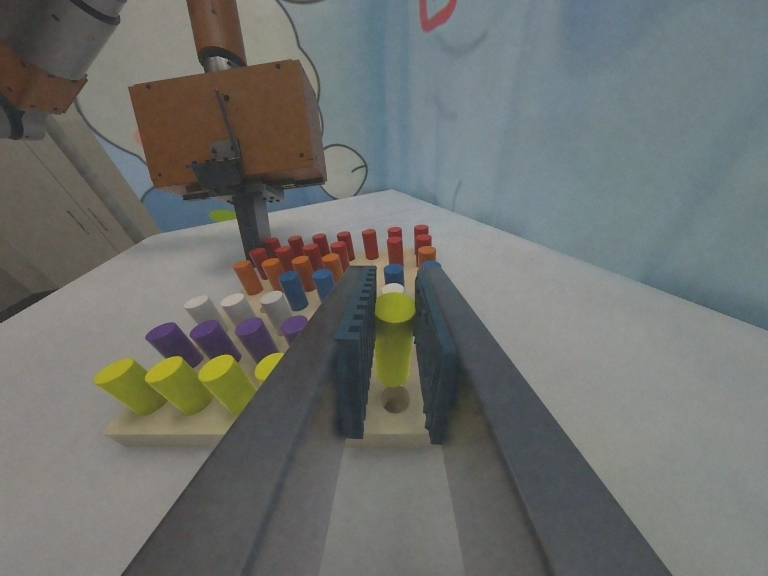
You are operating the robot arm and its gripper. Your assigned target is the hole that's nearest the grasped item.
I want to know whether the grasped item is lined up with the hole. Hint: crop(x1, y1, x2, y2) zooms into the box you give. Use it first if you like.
crop(280, 240, 480, 440)
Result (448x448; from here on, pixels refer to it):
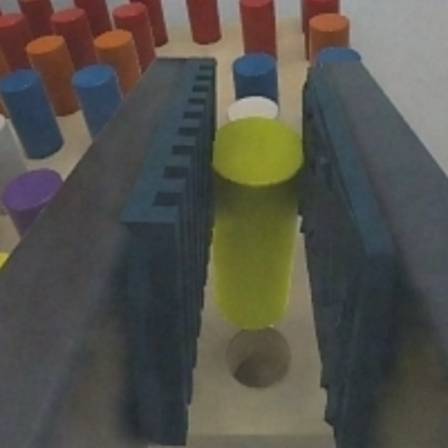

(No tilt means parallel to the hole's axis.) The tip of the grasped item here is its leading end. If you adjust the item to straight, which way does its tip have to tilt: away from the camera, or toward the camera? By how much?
Toward the camera, 6 degrees

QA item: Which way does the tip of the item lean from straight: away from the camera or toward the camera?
The tip leans 6° away from the camera.

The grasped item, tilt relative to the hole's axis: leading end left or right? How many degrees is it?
5° left

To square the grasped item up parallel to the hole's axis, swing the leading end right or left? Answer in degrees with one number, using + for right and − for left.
5

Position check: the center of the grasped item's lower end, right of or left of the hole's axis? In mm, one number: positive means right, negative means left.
0.4

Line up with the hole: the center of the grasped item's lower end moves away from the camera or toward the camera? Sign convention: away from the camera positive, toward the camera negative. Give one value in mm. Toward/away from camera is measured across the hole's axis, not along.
-0.1
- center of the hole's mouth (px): [258, 354]
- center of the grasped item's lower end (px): [251, 295]
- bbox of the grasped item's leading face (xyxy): [215, 263, 288, 331]
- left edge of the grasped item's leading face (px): [215, 298]
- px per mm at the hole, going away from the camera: 4.4
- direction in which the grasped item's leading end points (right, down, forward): [0.01, 0.77, 0.64]
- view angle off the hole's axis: 29°
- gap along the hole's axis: 21.4 mm
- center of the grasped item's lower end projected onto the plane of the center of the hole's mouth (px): [259, 354]
